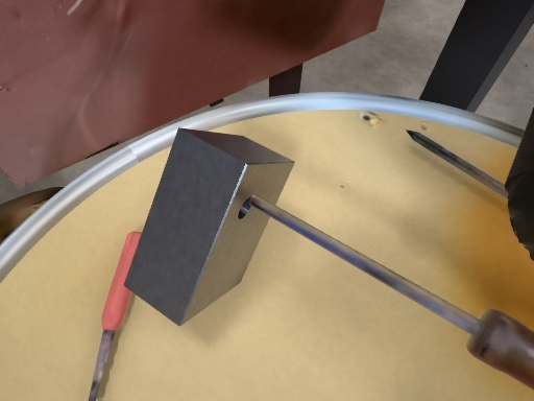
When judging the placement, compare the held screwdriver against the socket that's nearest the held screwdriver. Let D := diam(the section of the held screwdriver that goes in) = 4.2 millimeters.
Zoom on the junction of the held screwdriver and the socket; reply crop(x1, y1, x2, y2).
crop(200, 140, 320, 260)
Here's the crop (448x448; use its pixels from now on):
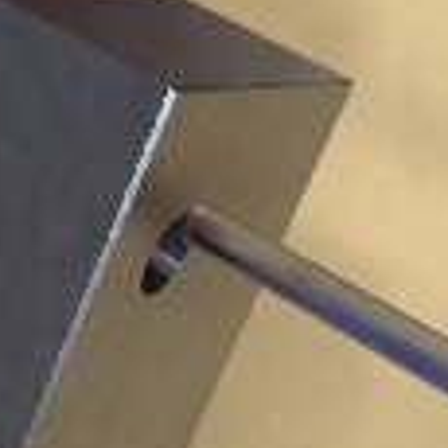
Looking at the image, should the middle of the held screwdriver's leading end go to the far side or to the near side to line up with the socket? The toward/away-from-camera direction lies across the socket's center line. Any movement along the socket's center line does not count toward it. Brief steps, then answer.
Leading end at (195, 221), socket at (169, 254)
Gap along the axis ≈ 1.7 mm
Pushed straight in, it lands at (179, 213)
Its miss has a component of 10.9 px to the near side
Scale that way ≈ 3.68 px/mm
Offset = 10.9 / 3.68 = 3.0 mm
Answer: Far side
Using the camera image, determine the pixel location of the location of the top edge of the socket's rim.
(192, 213)
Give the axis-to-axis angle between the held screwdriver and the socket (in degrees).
1°
